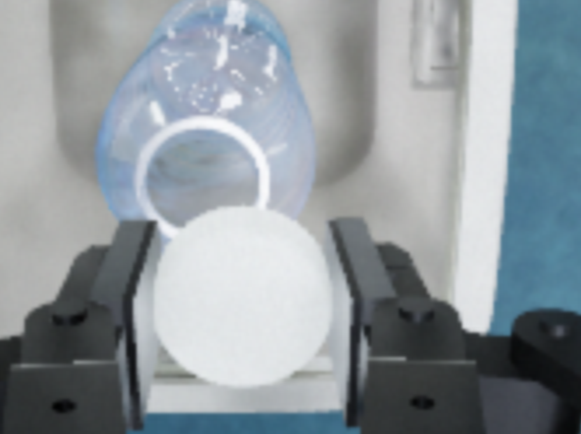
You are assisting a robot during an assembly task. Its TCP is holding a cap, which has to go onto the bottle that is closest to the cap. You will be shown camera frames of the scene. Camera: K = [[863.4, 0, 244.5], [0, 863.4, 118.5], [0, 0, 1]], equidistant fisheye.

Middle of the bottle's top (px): (202, 183)
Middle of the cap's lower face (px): (242, 285)
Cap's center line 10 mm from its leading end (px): (243, 311)
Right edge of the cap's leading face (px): (329, 289)
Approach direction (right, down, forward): [-0.01, -0.26, 0.97]
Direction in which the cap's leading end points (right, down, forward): [-0.01, -0.26, 0.96]
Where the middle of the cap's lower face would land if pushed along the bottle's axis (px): (241, 209)
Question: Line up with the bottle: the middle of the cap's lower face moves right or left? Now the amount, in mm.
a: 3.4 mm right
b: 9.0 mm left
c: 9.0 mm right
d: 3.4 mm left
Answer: b
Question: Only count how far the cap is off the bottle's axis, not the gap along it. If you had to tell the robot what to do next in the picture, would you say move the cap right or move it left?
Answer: I'd say move it left.
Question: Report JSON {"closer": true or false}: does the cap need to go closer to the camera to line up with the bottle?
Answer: {"closer": true}
